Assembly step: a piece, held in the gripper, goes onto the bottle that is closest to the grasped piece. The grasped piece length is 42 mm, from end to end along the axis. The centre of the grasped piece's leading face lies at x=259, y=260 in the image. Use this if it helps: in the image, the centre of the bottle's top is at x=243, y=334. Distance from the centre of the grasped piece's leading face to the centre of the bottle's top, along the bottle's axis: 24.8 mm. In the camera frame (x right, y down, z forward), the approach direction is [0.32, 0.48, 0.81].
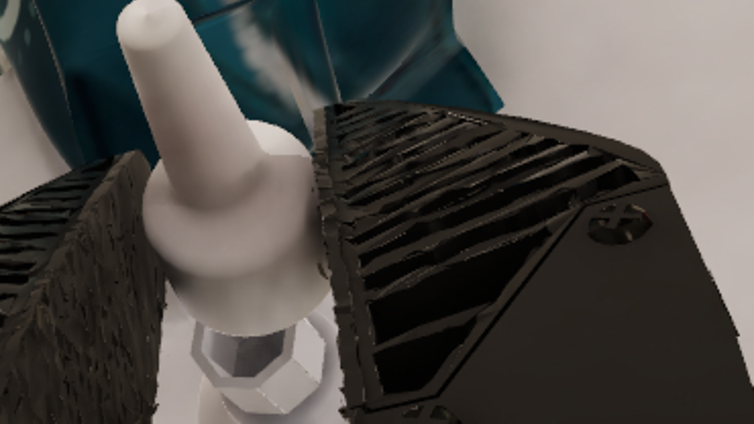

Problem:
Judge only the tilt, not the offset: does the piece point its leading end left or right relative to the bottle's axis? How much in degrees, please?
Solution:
left, 6°
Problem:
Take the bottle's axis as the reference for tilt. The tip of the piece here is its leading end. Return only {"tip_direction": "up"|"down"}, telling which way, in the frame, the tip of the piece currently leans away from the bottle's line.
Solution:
{"tip_direction": "down"}
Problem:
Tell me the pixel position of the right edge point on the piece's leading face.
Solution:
x=346, y=254
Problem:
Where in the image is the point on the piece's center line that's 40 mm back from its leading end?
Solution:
x=154, y=31
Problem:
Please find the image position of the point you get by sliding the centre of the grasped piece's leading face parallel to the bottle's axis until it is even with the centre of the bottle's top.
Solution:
x=328, y=334
